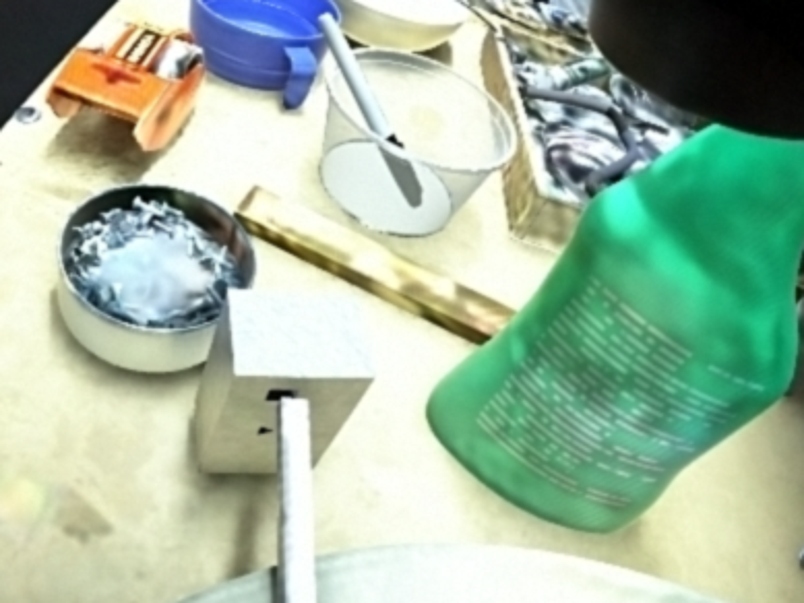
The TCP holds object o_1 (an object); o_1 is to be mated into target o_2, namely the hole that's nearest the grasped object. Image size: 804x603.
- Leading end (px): (292, 402)
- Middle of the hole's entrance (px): (281, 395)
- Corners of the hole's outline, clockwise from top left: (269, 389), (299, 389), (293, 401), (264, 400)
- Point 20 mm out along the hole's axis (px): (289, 450)
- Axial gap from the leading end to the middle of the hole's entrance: 7.1 mm
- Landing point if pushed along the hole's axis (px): (289, 382)
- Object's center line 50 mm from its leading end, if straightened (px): (314, 557)

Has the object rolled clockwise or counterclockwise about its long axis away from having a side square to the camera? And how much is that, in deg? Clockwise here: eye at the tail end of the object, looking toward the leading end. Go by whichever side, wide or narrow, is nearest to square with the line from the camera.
Can't tell exactly from this view: somewhere between 36° clockwise and 3° clockwise. I'd look again from closer, or from another side.

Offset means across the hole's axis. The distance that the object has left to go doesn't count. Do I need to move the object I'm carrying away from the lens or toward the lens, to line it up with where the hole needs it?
I need to move it away from the lens.

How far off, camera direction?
7.2 mm too close to the camera.

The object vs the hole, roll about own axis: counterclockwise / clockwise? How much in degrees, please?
Unclear from this view: somewhere between 18° clockwise and 16° counterclockwise. A closer look or another angle would help.
